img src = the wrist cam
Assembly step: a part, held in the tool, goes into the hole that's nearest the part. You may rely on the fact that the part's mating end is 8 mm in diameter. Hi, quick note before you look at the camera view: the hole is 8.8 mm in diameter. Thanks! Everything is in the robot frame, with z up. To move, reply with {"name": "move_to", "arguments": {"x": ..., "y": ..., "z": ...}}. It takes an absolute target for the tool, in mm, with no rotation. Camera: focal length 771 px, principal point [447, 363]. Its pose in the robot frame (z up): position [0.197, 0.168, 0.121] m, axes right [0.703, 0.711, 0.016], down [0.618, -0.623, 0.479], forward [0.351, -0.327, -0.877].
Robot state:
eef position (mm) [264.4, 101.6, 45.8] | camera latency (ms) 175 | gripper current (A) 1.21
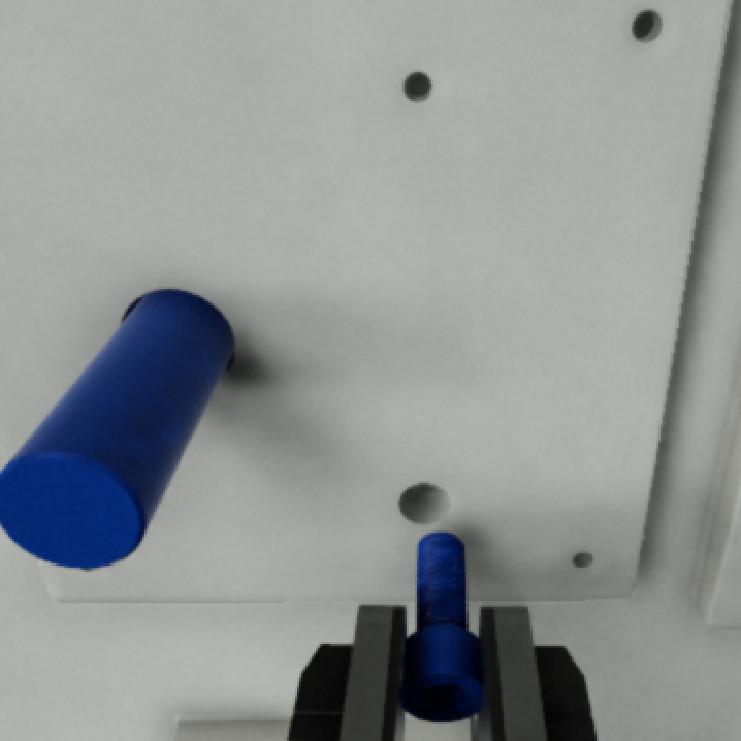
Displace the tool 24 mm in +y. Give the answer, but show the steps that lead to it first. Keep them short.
Now at [264.4, 101.6, 45.8]
Move by [0.0, 24.0, 0.0]
x: 264.4 + 0.0 = 264.4
y: 101.6 + 24.0 = 125.6
z: 45.8 + 0.0 = 45.8
So: {"name": "move_to", "arguments": {"x": 264.4, "y": 125.6, "z": 45.8}}
